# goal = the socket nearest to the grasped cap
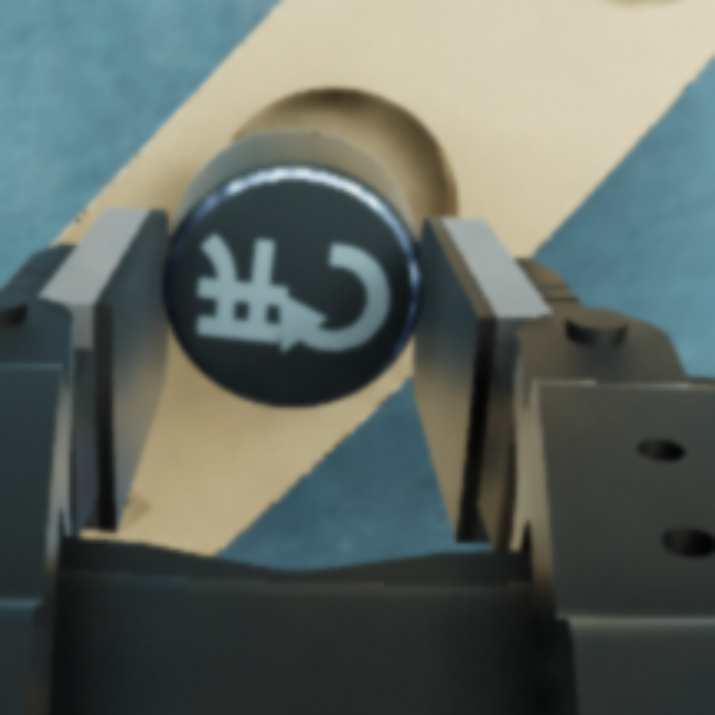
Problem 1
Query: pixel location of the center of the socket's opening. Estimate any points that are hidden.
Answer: [333, 213]
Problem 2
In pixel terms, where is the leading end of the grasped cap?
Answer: [294, 245]
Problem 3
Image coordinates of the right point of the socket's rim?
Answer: [458, 212]
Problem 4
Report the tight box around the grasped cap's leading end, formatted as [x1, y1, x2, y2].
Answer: [173, 126, 414, 356]
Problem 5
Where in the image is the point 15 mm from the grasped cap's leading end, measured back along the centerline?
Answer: [293, 283]
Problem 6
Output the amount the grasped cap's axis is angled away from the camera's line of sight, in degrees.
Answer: 16.6 degrees
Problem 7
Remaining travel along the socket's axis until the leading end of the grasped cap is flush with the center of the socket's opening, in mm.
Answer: Hard to tell when looking along the axis: roughly 12 to 28 mm. A side view would settle it.
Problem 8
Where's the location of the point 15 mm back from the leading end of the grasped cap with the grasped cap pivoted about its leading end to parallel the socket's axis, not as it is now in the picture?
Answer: [294, 276]
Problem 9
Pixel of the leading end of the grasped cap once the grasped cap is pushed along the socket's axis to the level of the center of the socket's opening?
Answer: [293, 215]
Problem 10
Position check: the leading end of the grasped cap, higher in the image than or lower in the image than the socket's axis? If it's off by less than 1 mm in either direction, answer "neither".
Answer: neither
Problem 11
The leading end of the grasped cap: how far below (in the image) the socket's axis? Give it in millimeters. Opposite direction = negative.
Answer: 0
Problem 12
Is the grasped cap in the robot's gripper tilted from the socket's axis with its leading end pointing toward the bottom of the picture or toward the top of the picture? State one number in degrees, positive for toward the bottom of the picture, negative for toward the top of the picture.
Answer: -2.9
